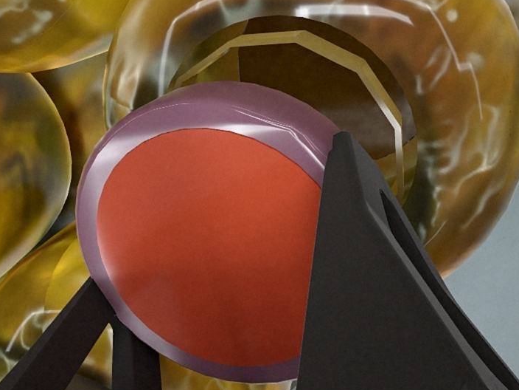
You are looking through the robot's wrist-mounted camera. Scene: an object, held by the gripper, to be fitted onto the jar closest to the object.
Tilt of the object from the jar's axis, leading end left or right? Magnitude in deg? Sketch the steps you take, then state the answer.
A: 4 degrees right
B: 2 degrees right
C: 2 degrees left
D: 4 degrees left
Leading end at (237, 222)
10 mm back along its center line: (223, 243)
If it were straight, that would be at (225, 241)
The difference has a component of 1.5 px left
At about 4.2 px/mm, that's 1.5 / 4.2 = 0.4 mm
Its tail end leans asin(0.4 / 10) = 2° that way, so its leading end points right
=> B
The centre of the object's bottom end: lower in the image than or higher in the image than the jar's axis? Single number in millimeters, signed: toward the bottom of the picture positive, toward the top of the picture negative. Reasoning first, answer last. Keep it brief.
Leading end at (237, 222), jar at (273, 163)
Gap along the axis ≈ 4.8 mm
Pushed straight on, it lands at (242, 214)
Its miss has a component of 53.9 px toward the bottom of the picture
Scale that way ≈ 3.75 px/mm
Offset = 53.9 / 3.75 = 14.4 mm
=> 14.4
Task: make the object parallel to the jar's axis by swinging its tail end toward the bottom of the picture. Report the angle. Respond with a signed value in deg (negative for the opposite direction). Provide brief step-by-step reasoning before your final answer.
Leading end at (237, 222)
10 mm back along its center line: (223, 243)
If it were straight, that would be at (225, 241)
The difference has a component of 2.1 px toward the bottom of the picture
At about 3.95 px/mm, that's 2.1 / 3.95 = 0.5 mm
Its tail end leans asin(0.5 / 10) = 3° that way, so its leading end points toward the top of the picture
=> -3
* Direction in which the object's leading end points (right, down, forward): [0.28, -0.31, 0.91]
